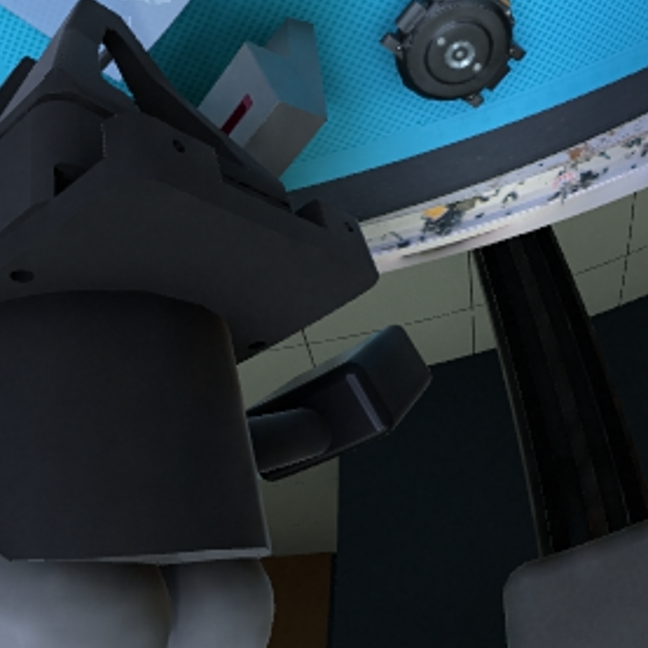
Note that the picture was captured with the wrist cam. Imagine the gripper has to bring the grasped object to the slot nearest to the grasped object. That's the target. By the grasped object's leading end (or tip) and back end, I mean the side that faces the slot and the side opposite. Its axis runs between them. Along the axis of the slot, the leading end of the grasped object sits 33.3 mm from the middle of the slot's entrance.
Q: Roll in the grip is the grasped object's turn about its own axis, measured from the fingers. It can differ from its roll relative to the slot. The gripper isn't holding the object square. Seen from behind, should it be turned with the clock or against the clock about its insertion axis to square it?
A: It should be turned with the clock.

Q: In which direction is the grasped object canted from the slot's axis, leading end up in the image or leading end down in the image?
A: Down

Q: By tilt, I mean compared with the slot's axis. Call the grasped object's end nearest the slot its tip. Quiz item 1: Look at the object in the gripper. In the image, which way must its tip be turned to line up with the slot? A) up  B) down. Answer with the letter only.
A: A

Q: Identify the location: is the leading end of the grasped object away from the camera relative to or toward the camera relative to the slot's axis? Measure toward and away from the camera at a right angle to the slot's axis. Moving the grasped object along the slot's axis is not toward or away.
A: Away

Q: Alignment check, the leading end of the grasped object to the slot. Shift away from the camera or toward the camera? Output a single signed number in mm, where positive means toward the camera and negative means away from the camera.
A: 15

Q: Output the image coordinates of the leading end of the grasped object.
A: (114, 78)

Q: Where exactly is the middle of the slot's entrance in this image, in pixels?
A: (219, 138)

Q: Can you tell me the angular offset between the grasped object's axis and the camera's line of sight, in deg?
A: 69°

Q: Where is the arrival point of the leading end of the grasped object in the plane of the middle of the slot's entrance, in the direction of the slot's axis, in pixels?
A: (203, 111)

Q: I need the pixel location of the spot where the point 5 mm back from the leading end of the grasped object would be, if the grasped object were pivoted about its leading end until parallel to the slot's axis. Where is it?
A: (100, 72)
